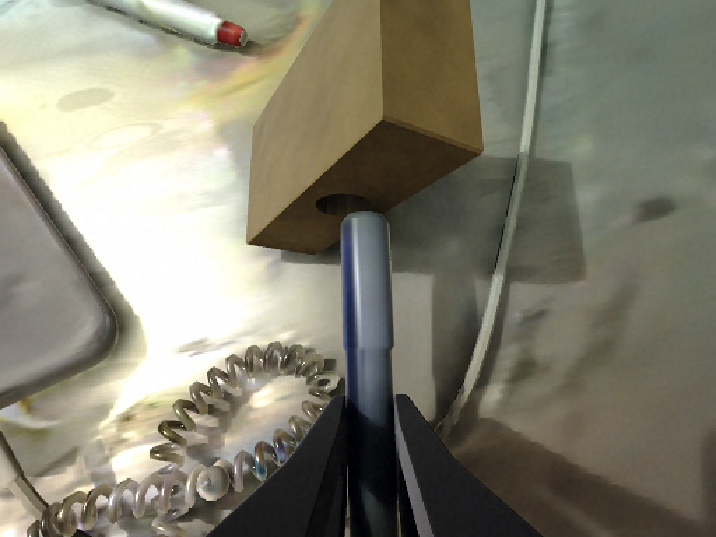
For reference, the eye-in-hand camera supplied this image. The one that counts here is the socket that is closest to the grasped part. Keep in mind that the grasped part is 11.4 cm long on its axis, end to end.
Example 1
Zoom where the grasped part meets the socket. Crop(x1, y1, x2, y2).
crop(260, 160, 510, 410)
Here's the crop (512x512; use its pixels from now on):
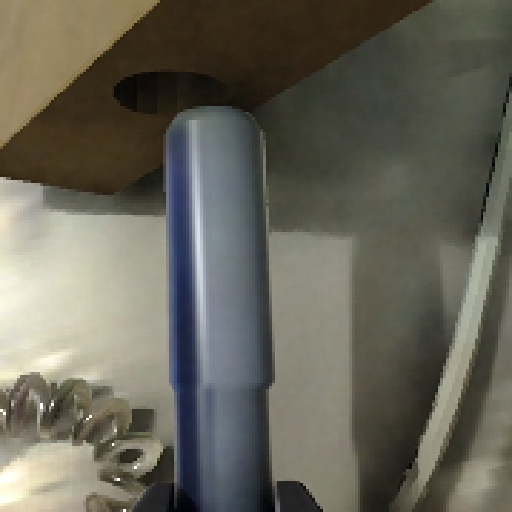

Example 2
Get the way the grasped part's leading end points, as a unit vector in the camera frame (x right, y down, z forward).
[-0.03, -0.98, 0.20]

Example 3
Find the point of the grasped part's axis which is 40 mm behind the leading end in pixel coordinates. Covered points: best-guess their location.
(223, 429)

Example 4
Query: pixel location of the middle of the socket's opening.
(172, 95)

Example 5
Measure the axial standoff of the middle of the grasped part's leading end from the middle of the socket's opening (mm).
3 mm

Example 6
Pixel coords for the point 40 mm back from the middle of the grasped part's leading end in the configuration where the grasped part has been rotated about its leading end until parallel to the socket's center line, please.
(217, 428)

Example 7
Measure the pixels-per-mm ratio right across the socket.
7.7

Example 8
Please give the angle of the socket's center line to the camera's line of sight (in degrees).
66 degrees

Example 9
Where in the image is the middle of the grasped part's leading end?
(213, 117)

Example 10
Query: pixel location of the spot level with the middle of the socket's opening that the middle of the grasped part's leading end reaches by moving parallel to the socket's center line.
(213, 99)

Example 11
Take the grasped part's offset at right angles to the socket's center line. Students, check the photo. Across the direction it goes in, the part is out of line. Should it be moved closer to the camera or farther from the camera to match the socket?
Closer

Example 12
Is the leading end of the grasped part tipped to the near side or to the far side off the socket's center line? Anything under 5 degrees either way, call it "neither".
neither

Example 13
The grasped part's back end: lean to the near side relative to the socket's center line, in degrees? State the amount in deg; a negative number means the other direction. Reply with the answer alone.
-4

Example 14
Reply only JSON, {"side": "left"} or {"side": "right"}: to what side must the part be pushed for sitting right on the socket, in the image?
{"side": "left"}
